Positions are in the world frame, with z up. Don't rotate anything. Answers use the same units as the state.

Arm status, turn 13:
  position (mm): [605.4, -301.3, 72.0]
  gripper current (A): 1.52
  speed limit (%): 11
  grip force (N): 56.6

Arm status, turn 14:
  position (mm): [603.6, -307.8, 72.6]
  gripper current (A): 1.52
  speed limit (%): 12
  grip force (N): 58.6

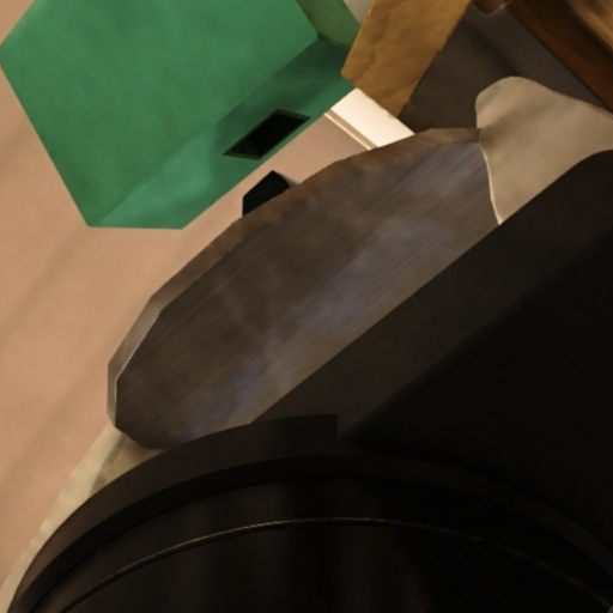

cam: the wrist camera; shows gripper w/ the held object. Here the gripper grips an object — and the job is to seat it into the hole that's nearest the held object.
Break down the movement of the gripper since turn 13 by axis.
[-1.8, -6.5, 0.6]
